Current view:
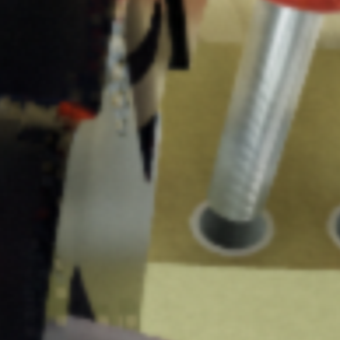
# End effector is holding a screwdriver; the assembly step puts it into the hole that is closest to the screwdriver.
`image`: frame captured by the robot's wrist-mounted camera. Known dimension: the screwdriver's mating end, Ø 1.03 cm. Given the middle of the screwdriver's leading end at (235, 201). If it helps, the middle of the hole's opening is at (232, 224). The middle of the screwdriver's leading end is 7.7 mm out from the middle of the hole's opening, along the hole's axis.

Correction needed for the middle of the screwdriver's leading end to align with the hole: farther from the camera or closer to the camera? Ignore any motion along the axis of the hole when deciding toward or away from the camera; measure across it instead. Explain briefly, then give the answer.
Leading end at (235, 201), hole at (232, 224)
Gap along the axis ≈ 7.7 mm
Pushed straight in, it lands at (231, 231)
Its miss has a component of 6.5 px closer to the camera
Scale that way ≈ 3.92 px/mm
Offset = 6.5 / 3.92 = 1.7 mm
Answer: farther
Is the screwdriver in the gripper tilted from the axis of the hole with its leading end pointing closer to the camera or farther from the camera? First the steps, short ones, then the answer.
If it were straight, the screwdriver would be seen about 45° from end-on
It's seen about 43° from end-on
Its rear end leans 45 - 43 = 2° closer to the camera, so its leading end points farther from the camera
Answer: farther
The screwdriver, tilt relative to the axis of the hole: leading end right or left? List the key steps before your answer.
Leading end at (235, 201)
30 mm back along its center line: (271, 73)
If it were straight, that would be at (252, 64)
The difference has a component of 19.9 px right
At about 6.51 px/mm, that's 19.9 / 6.51 = 3.1 mm
Its rear end leans asin(3.1 / 30) = 6° that way, so its leading end points left
Answer: left
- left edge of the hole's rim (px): (198, 220)
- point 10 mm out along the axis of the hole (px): (237, 186)
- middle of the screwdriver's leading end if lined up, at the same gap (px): (236, 195)
